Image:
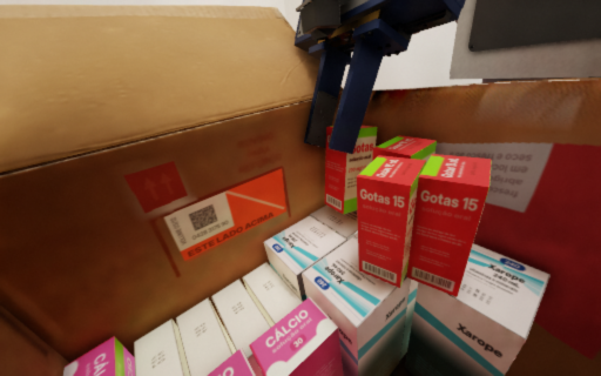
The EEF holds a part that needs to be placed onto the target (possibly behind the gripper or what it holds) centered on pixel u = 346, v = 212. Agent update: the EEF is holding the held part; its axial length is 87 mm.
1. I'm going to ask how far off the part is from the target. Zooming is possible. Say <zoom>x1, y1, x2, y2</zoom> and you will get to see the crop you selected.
<zoom>270, 130, 430, 290</zoom>
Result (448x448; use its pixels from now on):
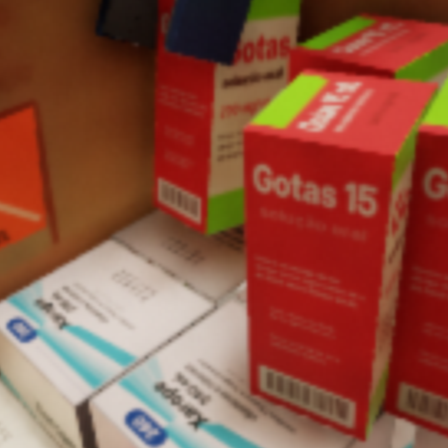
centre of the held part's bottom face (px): (215, 208)
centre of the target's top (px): (214, 230)
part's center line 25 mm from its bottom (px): (218, 151)
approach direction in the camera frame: [0.14, 0.87, 0.47]
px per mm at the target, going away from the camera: 1.4
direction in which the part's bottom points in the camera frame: [0.01, 0.94, 0.35]
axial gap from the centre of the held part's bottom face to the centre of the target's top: 11.9 mm
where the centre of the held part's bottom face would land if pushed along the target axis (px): (216, 232)
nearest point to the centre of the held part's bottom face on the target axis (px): (213, 207)

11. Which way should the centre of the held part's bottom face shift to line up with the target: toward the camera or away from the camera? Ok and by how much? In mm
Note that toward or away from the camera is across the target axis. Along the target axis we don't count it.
Hard to tell from this view: somewhere between 6.0 mm toward and 5.0 mm away. I'd look again from closer, or from another side.

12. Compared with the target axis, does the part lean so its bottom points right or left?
left

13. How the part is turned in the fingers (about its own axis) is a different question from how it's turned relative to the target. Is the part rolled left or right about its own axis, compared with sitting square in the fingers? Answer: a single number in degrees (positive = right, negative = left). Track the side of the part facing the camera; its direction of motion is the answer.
+1

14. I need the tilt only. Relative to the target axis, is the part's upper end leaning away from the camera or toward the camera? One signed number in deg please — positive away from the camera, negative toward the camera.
+9

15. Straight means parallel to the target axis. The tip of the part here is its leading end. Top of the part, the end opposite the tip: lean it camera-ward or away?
Camera-ward

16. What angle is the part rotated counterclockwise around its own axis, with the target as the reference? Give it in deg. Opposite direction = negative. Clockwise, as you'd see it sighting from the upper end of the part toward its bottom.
-5

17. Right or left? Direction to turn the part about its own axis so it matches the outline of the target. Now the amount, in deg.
5° right
